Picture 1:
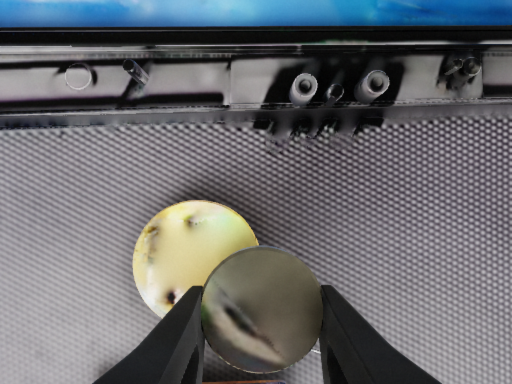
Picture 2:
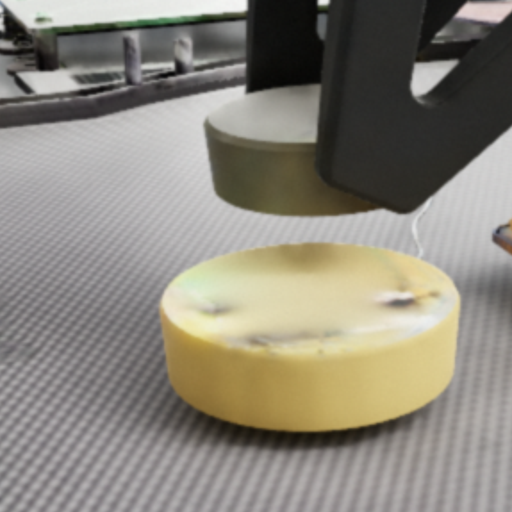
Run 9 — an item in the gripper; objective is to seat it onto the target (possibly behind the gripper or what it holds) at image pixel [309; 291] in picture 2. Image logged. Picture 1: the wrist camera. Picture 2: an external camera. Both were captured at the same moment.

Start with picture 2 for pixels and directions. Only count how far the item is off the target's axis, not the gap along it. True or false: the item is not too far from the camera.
False
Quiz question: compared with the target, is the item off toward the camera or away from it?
Away from it
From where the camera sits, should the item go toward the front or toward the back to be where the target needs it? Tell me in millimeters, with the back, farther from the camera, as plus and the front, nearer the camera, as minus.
-21 mm
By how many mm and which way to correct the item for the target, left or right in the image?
2 mm left
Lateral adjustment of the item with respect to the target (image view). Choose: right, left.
Left
